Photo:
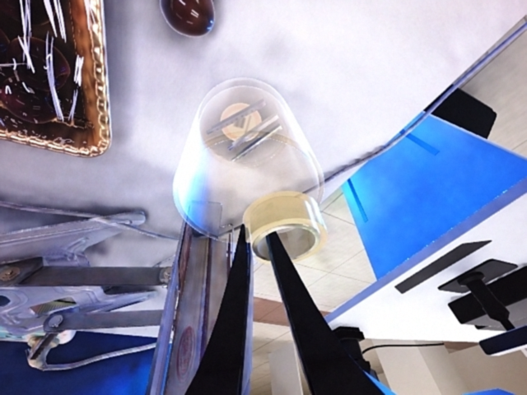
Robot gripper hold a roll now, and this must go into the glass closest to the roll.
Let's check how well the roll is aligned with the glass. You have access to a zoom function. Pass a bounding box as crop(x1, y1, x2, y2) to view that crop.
crop(130, 50, 440, 360)
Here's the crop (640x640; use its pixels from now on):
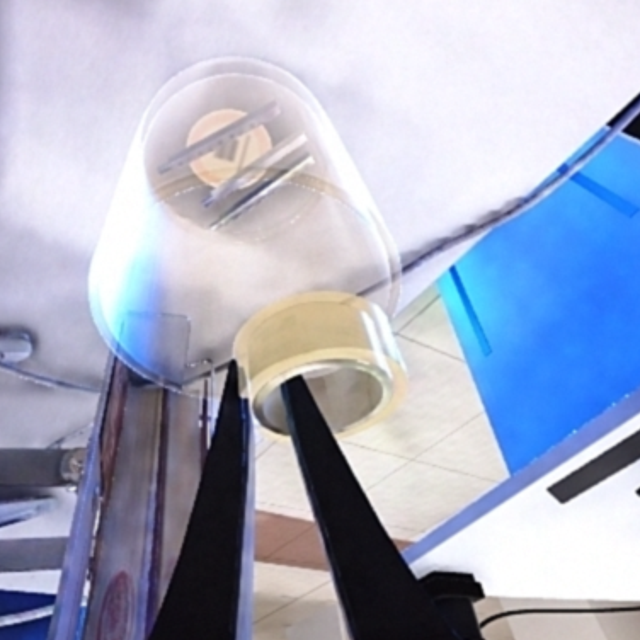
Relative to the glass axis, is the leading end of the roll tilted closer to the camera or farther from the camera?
Closer
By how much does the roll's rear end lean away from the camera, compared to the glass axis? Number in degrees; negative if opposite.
3
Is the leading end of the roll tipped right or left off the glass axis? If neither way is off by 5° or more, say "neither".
neither
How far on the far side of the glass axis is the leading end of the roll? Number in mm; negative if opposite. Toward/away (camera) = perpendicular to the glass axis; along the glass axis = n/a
10.1
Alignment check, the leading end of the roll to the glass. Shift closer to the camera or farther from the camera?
Closer
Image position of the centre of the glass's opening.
(249, 308)
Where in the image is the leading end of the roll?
(311, 346)
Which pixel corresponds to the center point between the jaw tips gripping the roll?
(259, 362)
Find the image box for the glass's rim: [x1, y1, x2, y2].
[99, 180, 390, 394]
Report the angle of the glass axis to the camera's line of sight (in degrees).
43
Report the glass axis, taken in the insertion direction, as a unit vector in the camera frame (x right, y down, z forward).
[-0.09, -0.68, 0.73]
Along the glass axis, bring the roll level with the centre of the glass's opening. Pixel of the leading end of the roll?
(307, 327)
